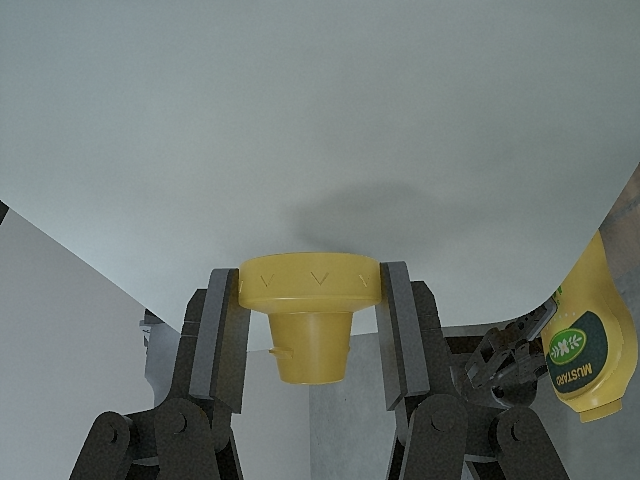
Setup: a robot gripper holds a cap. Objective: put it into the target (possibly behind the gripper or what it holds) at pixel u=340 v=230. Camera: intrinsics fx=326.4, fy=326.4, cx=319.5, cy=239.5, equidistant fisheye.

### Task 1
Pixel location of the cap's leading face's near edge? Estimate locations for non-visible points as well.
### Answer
[304, 251]
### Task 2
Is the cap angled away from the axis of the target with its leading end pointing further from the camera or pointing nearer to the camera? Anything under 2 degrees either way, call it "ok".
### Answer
nearer
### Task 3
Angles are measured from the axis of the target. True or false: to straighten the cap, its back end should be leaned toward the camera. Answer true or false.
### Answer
true
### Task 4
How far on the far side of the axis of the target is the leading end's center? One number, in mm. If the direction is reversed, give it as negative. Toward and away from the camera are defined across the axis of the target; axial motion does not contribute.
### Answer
1.9
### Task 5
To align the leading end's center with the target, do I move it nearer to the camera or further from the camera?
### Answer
nearer
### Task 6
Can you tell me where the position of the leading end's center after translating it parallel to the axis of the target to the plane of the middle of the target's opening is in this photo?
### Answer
[309, 235]
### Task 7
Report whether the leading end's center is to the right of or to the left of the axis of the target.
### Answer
left
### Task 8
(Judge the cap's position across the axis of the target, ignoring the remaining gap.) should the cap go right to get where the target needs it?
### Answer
yes
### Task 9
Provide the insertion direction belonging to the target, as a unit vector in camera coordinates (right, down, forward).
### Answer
[-0.02, -0.83, 0.56]
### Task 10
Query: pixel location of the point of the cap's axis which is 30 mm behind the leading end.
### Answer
[312, 371]
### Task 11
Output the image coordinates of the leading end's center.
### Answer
[309, 268]
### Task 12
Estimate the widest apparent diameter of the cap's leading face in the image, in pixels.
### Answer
140 px
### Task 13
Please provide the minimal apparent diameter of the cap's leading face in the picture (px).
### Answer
27 px
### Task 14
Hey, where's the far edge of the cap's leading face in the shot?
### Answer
[312, 279]
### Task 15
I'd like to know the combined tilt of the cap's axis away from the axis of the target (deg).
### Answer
18 degrees
